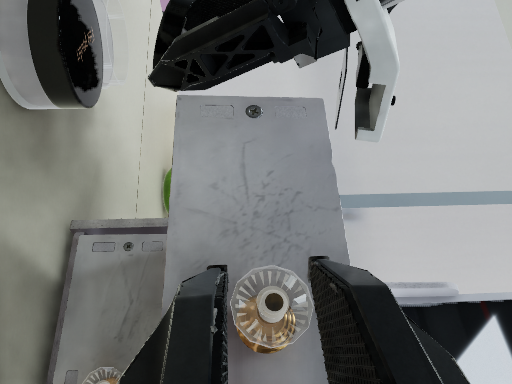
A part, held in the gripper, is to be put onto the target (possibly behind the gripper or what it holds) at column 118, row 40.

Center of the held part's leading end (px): [168, 41]
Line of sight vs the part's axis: 76 degrees
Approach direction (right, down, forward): [-1.00, 0.02, -0.04]
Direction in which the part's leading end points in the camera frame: [-0.96, -0.28, -0.03]
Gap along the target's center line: 26.3 mm
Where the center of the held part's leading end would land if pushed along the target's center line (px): [121, 41]
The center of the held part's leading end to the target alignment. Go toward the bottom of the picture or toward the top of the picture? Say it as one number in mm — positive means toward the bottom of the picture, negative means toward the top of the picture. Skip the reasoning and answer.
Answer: -0.6
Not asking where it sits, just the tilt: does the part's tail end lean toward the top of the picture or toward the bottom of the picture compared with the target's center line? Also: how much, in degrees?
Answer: Down, 16 degrees
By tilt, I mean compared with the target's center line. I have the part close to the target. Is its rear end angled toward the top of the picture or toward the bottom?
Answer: Bottom
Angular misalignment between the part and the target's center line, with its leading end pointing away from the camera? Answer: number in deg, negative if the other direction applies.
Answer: 6
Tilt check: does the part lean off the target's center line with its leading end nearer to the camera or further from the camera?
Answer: Further
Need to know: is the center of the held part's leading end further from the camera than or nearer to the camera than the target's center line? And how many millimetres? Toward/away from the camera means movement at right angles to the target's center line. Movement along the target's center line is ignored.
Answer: Hard to tell from this view: probably between 3.0 mm further and 13.0 mm further. I'd look again from closer, or from another side.
